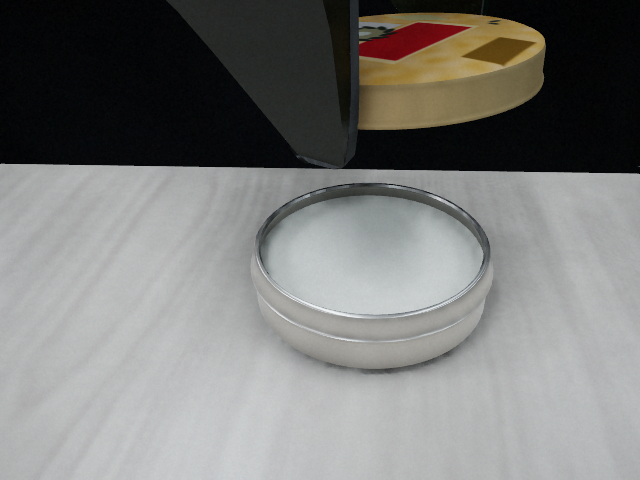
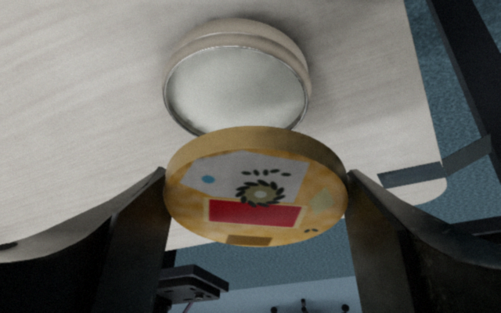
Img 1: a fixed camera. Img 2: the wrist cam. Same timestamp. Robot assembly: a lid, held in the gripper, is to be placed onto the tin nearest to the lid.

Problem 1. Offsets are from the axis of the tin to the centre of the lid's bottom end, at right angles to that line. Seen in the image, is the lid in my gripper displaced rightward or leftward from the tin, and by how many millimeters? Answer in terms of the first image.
Rightward, 5.4 mm
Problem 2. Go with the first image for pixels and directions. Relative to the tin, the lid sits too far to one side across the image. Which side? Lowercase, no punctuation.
right
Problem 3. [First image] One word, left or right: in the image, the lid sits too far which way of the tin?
right
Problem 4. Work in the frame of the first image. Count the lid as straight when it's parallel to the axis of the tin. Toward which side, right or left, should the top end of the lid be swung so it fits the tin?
right
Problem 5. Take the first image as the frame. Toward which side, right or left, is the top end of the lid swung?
left
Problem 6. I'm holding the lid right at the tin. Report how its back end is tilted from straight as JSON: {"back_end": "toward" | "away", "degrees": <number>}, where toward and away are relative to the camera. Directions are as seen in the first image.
{"back_end": "away", "degrees": 2}
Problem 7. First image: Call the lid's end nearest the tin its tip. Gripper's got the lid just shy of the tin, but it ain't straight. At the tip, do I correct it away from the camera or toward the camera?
Away
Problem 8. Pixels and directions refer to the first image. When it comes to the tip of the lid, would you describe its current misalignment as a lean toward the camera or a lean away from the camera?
Toward
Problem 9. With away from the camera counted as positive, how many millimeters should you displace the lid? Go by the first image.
-9.1 mm
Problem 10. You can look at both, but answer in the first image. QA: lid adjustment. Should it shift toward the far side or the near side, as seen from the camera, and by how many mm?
Near side, 9.1 mm
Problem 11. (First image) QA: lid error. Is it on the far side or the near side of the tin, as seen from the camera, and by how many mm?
Far side, 9.1 mm
